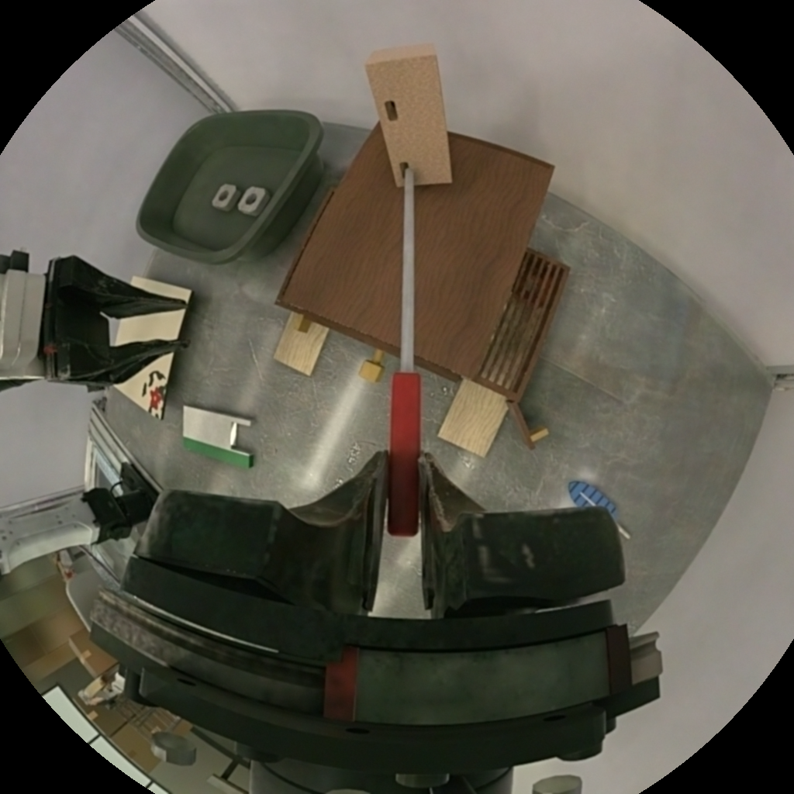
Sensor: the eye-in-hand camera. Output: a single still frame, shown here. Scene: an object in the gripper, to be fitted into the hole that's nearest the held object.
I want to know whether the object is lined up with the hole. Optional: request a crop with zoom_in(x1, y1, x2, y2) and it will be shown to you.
zoom_in(340, 140, 440, 240)
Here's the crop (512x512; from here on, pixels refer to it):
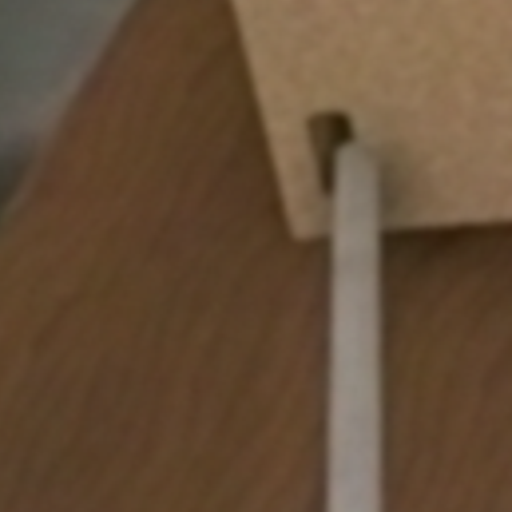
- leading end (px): (357, 182)
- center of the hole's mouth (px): (335, 154)
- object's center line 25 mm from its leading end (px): (356, 276)
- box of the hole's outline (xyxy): [306, 110, 364, 197]
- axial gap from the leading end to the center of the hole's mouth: 5 mm
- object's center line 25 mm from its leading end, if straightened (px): (351, 273)
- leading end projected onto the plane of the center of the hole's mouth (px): (358, 166)
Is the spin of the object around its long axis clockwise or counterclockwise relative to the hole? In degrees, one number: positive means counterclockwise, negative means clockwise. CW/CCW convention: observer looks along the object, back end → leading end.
-9
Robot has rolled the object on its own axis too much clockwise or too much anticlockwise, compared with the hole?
clockwise
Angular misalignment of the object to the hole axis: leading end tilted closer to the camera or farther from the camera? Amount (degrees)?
2 degrees closer
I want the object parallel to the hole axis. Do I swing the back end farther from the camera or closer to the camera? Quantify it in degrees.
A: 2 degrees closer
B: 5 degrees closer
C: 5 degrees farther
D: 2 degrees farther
A
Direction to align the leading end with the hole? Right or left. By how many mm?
4 mm left
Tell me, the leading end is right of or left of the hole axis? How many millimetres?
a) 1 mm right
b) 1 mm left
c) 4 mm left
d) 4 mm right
d
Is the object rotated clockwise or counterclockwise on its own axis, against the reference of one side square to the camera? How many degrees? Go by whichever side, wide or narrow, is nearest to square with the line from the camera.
1 degree counterclockwise
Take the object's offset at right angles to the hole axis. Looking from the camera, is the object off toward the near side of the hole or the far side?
Far side
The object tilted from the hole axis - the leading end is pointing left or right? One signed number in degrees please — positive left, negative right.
+2
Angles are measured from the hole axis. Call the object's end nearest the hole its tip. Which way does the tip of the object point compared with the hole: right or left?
Left
